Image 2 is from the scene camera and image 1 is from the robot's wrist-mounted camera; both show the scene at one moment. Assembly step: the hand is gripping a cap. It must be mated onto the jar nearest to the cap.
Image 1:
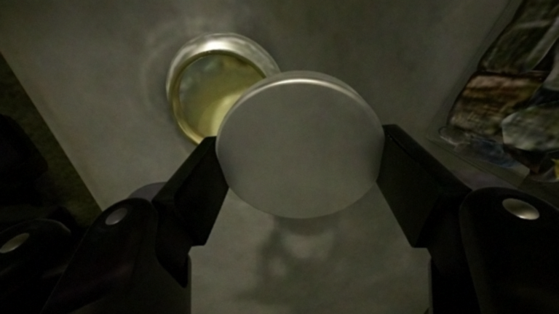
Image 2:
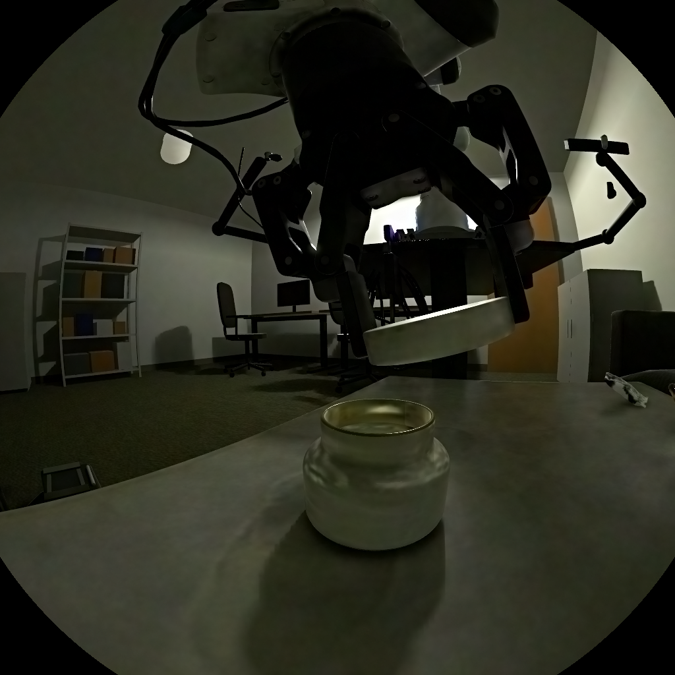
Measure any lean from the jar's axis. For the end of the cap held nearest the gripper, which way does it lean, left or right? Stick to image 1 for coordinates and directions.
left

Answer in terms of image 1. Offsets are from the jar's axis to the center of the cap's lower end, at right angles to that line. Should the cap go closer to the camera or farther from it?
Closer

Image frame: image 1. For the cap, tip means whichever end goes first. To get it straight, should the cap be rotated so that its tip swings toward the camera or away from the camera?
Away from the camera

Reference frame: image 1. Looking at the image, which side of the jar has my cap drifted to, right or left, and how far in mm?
Right, 34 mm

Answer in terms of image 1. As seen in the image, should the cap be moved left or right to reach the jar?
Left
